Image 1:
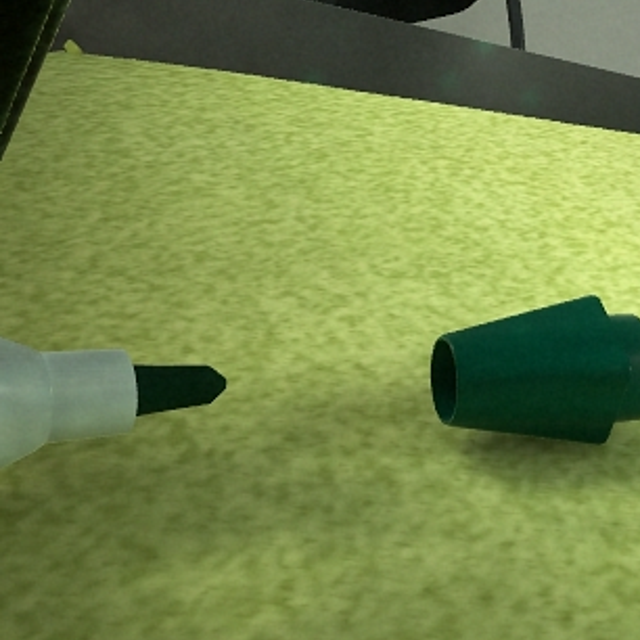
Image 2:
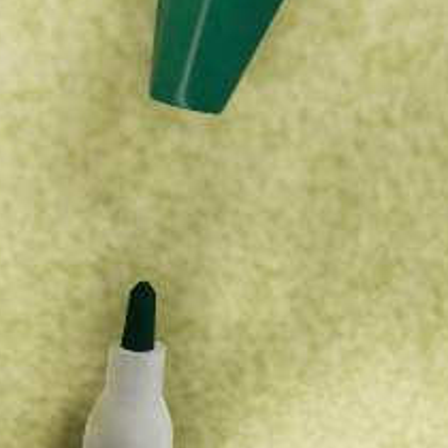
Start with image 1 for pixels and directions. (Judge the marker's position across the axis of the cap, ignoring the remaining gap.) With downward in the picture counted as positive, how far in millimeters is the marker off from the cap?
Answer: -2 mm
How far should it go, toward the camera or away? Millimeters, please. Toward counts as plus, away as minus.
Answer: -3 mm
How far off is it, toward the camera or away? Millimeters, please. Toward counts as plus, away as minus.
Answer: +3 mm
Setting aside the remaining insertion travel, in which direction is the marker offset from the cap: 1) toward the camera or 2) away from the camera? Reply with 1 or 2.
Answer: 1
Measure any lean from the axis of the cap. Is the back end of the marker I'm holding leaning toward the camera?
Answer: Yes.
